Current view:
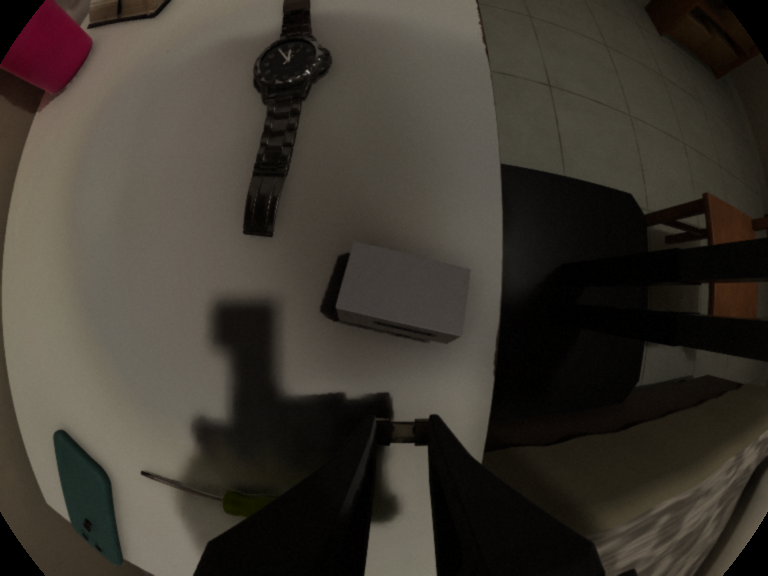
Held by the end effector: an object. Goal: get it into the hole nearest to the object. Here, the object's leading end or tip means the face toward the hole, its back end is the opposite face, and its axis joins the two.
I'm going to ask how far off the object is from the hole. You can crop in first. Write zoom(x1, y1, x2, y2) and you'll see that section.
zoom(300, 300, 510, 510)
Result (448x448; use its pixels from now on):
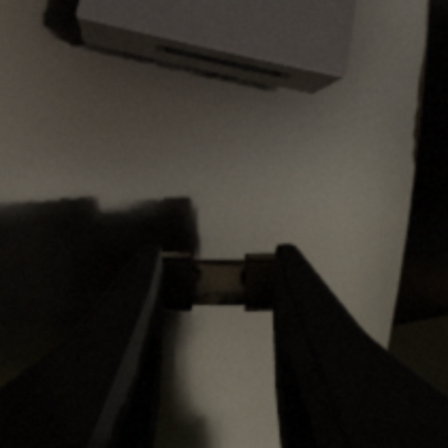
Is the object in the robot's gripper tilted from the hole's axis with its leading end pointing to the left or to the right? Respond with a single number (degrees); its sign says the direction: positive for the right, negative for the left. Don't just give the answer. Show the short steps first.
Leading end at (218, 253)
10 mm back along its center line: (218, 308)
If it were straight, that would be at (207, 307)
The difference has a component of 11.0 px to the right
At about 5.73 px/mm, that's 11.0 / 5.73 = 1.9 mm
Its back end leans asin(1.9 / 10) = 11° that way, so its leading end points to the left
Answer: -11
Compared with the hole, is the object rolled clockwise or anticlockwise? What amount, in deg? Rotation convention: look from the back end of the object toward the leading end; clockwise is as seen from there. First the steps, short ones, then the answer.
Across its leading end, its midline runs from (160, 252) to (277, 252)
Matched to the hole, that would run from (160, 251) to (275, 253)
So it's rolled about 8° anticlockwise
Answer: Anticlockwise, 8°
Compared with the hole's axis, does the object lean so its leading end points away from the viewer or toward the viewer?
Away
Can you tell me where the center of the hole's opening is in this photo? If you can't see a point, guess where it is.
(223, 62)
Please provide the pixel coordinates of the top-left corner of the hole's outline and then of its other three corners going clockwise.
(165, 46), (283, 72), (277, 76), (164, 51)
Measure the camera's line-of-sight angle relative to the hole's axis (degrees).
78°
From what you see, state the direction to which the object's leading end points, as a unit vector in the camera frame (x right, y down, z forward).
[0.02, -0.87, 0.49]
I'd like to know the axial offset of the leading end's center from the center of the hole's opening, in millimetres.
33.8 mm
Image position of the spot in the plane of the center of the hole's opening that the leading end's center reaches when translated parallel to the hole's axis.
(255, 72)
